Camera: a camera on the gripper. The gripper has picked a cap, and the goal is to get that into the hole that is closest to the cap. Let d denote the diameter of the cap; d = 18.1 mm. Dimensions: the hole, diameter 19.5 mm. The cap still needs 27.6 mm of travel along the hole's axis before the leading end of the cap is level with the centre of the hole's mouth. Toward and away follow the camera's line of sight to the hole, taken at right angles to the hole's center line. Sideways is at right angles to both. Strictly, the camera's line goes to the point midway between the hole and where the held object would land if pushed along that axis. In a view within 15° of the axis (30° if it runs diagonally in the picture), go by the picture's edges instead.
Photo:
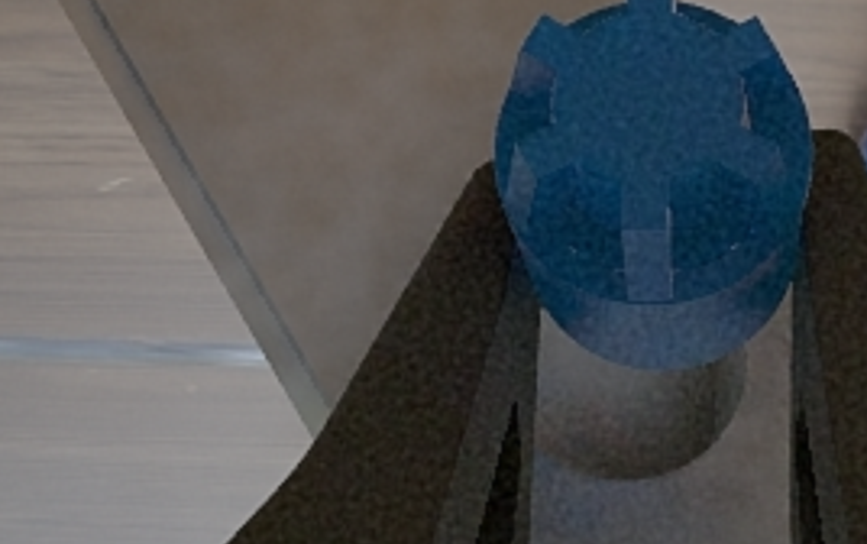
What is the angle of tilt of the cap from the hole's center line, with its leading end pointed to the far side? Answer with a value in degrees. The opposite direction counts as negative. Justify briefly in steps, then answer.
Leading end at (661,237)
20 mm back along its center line: (652,145)
If it were straight, that would be at (704,126)
The difference has a component of 34.6 px to the near side
At about 16.31 px/mm, that's 34.6 / 16.31 = 2.1 mm
Its rear end leans asin(2.1 / 20) = 6° that way, so its leading end points to the far side
So: +6

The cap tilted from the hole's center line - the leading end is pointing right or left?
Right
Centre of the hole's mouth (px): (621,354)
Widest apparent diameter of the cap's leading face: 274 px
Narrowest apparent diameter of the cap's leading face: 263 px
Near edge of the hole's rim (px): (575,471)
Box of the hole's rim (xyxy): [493, 232, 746, 480]
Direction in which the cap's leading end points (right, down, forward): [0.05, 0.32, 0.95]
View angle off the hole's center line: 17°
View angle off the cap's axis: 15°
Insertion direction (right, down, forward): [-0.10, 0.37, 0.92]
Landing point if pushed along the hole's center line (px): (617,351)
